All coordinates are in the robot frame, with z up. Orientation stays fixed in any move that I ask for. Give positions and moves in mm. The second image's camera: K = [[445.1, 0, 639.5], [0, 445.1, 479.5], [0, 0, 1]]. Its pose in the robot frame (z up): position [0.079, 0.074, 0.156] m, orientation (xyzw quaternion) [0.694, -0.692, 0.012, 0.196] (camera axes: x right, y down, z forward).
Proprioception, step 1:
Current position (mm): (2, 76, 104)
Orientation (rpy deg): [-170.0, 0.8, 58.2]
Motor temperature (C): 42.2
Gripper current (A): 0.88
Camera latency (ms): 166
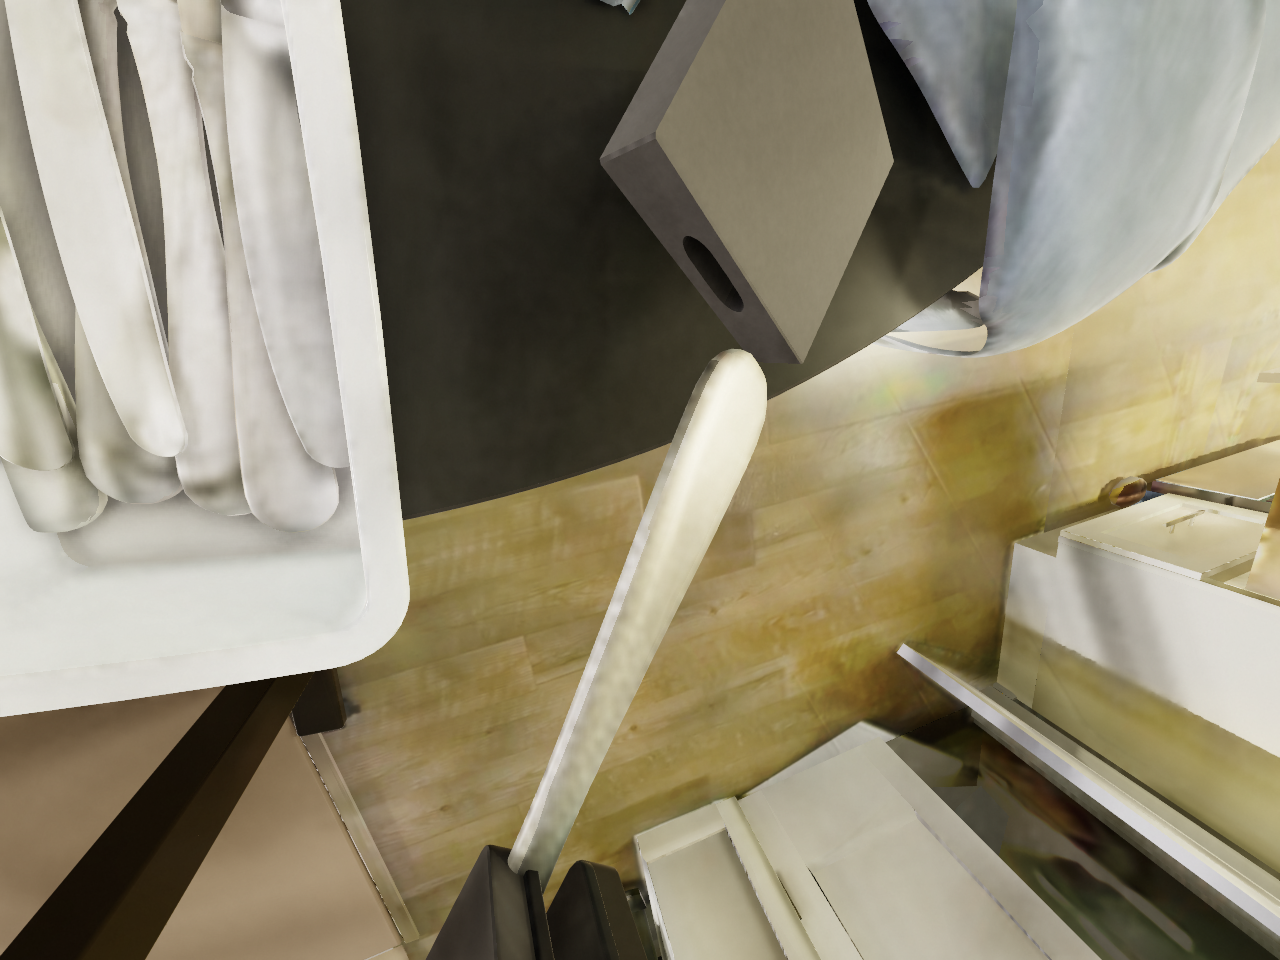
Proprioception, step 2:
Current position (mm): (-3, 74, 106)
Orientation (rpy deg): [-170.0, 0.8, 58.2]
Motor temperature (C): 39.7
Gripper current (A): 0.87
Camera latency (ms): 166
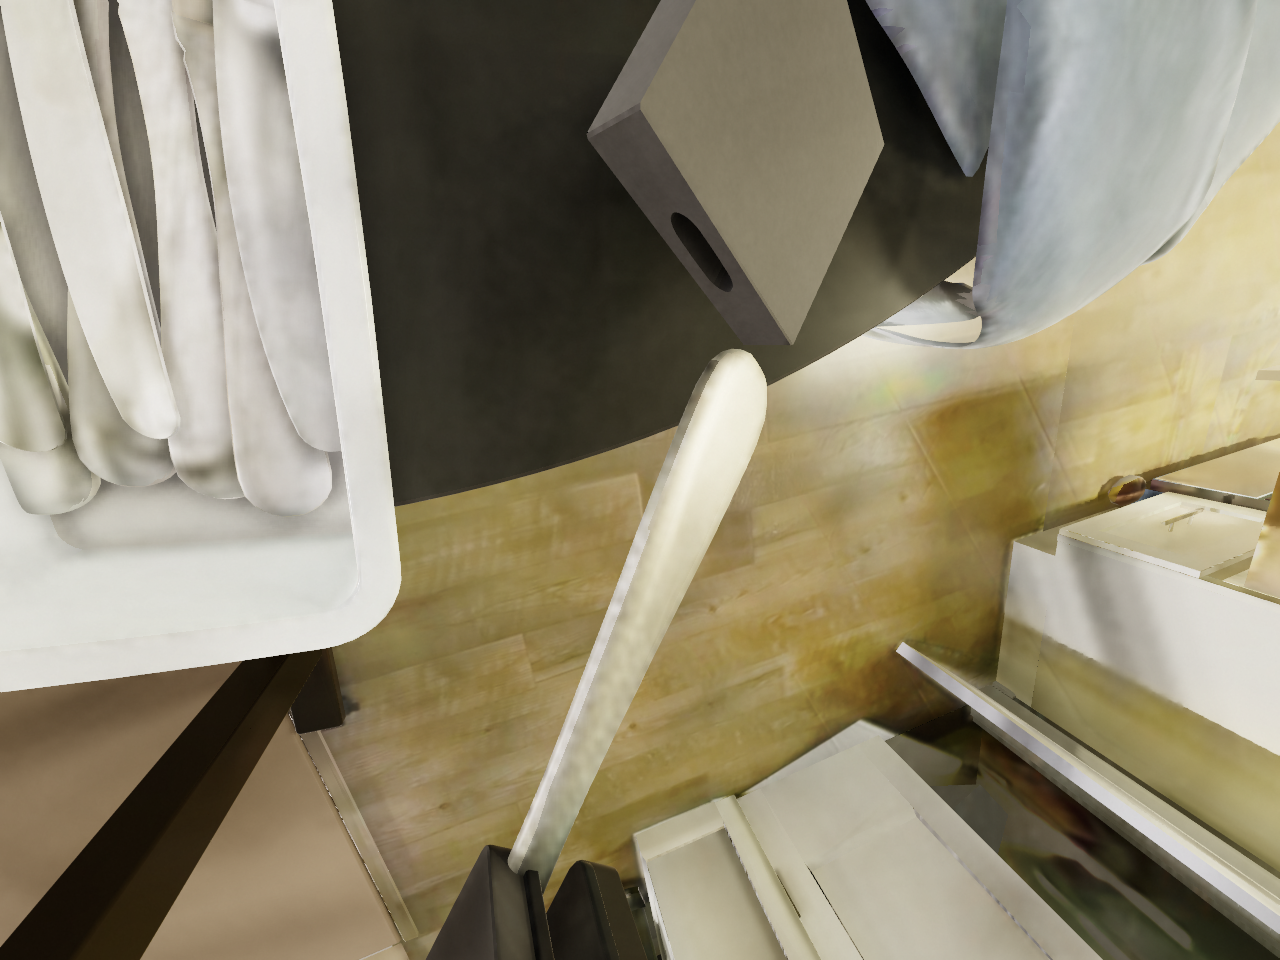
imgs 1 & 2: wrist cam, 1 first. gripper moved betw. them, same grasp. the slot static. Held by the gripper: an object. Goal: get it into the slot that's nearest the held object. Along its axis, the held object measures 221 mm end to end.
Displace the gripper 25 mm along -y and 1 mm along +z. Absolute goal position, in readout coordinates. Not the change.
(-3, 49, 107)
